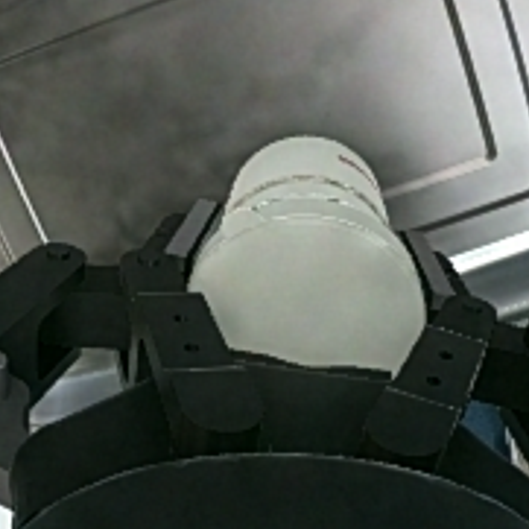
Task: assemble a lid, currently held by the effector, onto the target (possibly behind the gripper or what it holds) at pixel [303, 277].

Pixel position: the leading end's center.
(304, 305)
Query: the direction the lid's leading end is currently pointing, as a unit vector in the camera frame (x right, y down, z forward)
[0.10, -0.23, 0.97]
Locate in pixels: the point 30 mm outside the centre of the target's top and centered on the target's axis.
(301, 343)
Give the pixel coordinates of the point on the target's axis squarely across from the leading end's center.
(302, 312)
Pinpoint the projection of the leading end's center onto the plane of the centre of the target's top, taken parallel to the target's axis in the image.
(304, 270)
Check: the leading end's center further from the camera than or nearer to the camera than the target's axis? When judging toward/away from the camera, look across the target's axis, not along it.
Nearer
